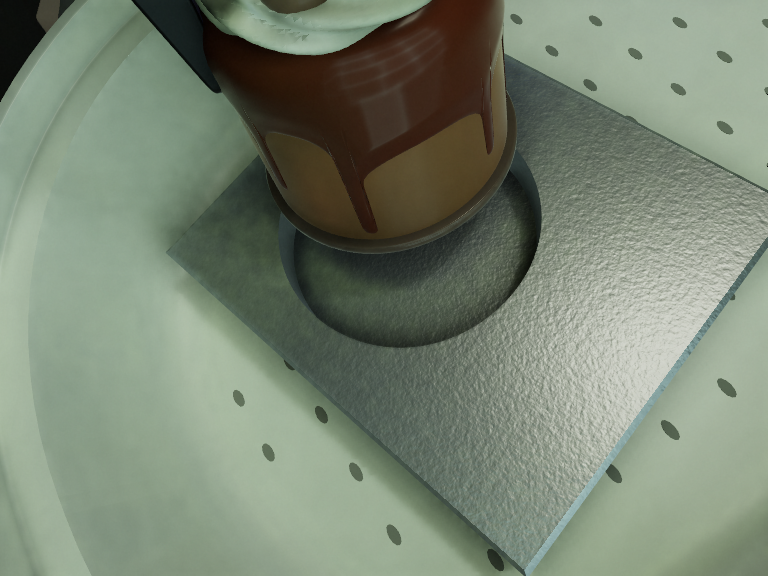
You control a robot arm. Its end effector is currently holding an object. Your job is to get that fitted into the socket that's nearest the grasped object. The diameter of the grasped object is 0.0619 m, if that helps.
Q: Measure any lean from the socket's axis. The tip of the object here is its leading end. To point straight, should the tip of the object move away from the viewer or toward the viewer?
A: away
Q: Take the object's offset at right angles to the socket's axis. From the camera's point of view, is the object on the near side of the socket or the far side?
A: The far side.
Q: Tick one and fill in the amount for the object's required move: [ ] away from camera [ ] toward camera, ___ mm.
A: Toward camera, 18.7 mm
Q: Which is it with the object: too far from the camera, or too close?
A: Too far from the camera, 18.7 mm.
